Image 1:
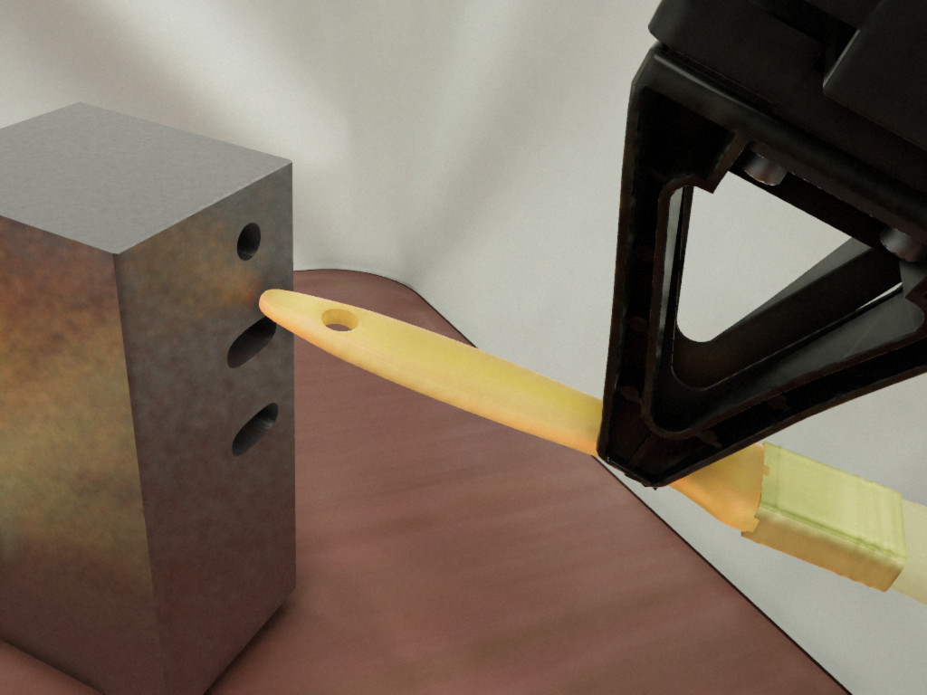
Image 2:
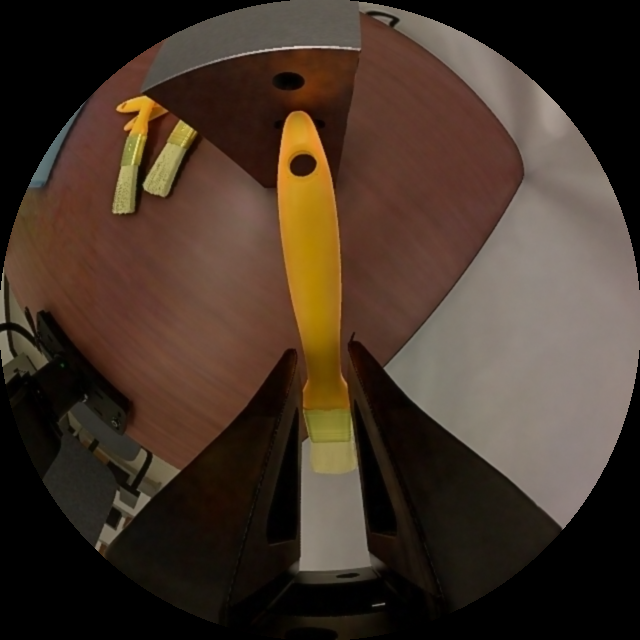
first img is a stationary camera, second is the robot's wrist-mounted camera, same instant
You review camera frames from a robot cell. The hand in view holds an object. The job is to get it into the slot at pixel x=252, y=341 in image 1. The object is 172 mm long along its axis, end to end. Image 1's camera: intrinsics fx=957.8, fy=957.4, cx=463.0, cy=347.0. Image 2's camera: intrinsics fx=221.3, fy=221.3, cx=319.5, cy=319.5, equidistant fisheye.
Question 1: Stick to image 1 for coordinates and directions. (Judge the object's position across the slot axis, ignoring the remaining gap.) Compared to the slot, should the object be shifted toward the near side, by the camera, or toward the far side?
Toward the far side, 6 mm.
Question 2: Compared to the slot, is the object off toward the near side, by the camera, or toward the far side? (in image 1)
Toward the near side, 6 mm.
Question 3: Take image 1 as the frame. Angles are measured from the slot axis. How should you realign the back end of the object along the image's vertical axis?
Tilt it up
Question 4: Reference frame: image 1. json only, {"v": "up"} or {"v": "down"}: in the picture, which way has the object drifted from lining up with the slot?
{"v": "up"}
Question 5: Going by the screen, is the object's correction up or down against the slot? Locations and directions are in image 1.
The correction is down on the screen.
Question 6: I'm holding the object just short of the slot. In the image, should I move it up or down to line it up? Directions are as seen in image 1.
down
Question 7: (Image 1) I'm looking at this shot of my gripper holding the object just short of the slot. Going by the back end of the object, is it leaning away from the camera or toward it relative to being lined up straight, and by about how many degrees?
Away from the camera, 12°
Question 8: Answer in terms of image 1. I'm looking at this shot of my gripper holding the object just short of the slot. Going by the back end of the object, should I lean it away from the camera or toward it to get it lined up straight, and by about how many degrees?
Toward the camera, 12°
